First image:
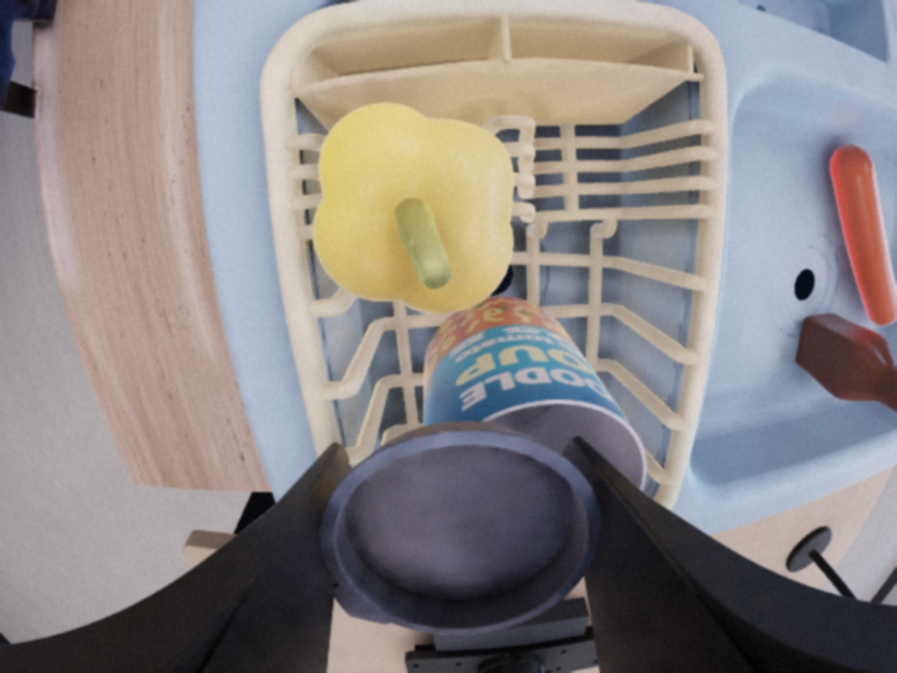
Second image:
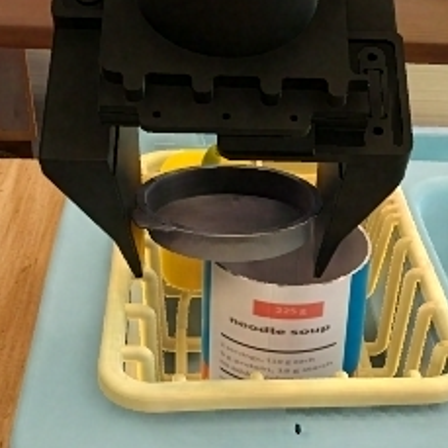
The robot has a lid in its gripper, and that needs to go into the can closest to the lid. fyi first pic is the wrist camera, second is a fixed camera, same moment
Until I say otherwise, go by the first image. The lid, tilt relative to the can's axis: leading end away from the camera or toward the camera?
away
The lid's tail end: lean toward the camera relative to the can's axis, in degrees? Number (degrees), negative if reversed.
6.1
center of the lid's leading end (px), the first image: [460, 522]
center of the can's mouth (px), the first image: [539, 498]
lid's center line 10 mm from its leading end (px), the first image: [462, 549]
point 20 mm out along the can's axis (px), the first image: [555, 554]
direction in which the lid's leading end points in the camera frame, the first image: [-0.02, -0.28, 0.96]
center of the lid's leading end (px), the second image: [230, 226]
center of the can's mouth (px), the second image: [288, 241]
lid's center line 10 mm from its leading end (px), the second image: [230, 200]
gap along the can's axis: 6 mm
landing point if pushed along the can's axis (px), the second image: [229, 241]
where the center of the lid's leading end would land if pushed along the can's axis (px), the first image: [458, 506]
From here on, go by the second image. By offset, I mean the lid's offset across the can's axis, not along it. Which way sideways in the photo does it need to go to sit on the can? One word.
right
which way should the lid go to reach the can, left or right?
right
